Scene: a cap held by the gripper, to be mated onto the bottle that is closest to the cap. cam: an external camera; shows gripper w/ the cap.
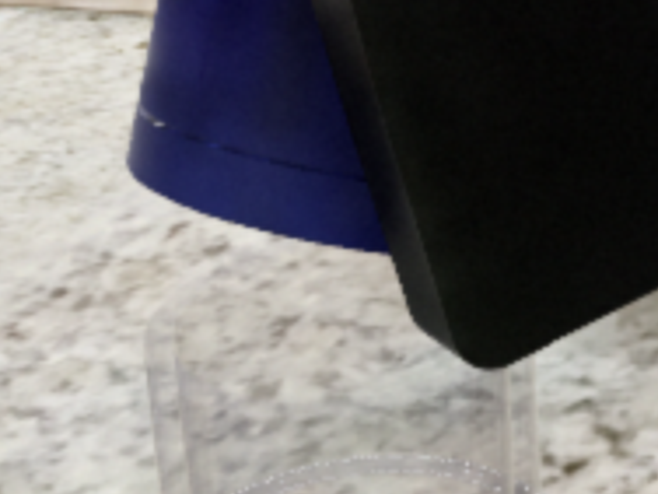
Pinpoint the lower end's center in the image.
[363, 196]

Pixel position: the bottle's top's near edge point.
[346, 417]

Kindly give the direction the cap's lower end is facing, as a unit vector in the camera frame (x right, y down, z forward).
[-0.18, 0.98, 0.00]

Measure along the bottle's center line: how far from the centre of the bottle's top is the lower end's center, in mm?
6.6 mm

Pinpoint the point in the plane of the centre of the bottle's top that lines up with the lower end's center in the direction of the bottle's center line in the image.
[370, 288]

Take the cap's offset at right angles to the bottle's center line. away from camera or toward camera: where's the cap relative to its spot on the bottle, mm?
away from camera, 3.2 mm

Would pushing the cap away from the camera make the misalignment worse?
Yes

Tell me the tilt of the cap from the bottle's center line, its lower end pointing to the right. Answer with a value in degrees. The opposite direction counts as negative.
-14

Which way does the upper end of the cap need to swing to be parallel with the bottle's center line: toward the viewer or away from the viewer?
toward

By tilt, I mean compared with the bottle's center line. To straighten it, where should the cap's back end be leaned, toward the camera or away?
It should be leaned toward the camera.

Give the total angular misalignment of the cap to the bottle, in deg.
18
